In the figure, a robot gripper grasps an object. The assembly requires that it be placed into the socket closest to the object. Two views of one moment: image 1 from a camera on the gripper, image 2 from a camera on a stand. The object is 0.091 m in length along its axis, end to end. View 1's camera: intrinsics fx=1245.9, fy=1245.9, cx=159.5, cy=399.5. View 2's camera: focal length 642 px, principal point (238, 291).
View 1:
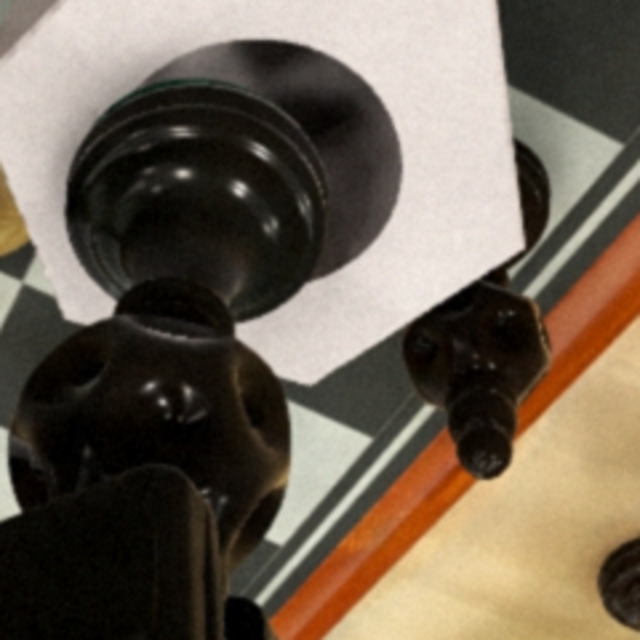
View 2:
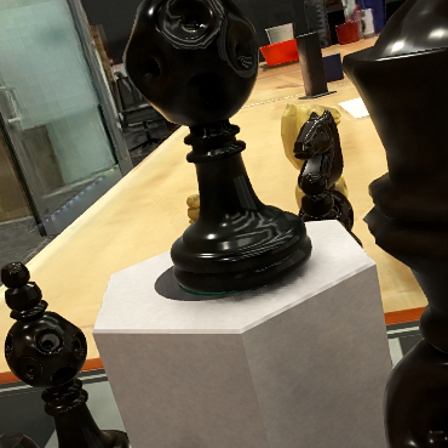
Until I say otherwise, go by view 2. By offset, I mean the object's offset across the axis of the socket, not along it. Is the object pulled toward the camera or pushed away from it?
pulled
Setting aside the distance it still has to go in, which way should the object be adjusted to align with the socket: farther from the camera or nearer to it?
Farther
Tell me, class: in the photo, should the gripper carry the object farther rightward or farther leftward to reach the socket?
It should carry it farther leftward.
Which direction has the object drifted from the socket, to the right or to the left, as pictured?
It has drifted to the right.
